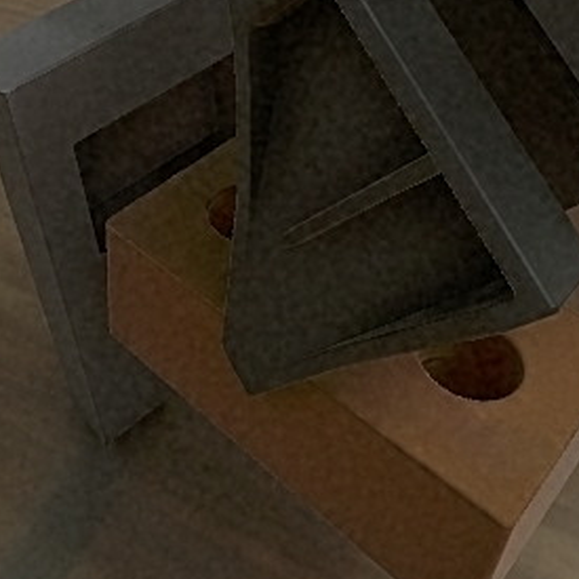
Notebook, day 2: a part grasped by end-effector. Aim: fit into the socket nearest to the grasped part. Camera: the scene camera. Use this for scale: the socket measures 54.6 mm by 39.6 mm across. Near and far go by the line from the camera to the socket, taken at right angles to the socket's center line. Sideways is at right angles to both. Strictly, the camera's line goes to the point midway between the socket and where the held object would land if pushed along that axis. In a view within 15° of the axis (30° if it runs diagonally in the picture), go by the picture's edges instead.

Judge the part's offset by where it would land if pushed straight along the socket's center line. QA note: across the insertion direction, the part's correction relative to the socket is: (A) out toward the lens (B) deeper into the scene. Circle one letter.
A
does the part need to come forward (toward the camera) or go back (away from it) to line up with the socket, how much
forward, 10.5 mm
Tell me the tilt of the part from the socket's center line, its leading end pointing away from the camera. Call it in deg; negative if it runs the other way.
-6
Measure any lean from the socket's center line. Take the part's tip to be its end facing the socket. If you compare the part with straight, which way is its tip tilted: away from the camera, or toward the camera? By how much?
Toward the camera, 6 degrees
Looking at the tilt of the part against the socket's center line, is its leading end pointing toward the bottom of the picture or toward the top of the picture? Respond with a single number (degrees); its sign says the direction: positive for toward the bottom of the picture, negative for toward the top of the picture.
5
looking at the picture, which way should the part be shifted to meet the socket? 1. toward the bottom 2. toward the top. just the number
2
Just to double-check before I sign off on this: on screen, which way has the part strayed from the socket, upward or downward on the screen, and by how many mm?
Downward, 13.6 mm
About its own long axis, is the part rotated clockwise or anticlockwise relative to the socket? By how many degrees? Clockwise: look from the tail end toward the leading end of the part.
8° clockwise
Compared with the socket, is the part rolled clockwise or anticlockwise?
clockwise
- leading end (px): [181, 225]
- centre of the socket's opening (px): [172, 150]
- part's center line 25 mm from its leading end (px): [253, 276]
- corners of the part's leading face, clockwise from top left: [103, 220], [252, 123], [242, 228], [106, 331]
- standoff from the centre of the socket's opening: 10.0 mm
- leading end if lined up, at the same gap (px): [195, 169]
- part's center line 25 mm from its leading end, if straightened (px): [244, 280]
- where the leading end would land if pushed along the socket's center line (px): [158, 205]
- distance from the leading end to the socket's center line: 17.1 mm
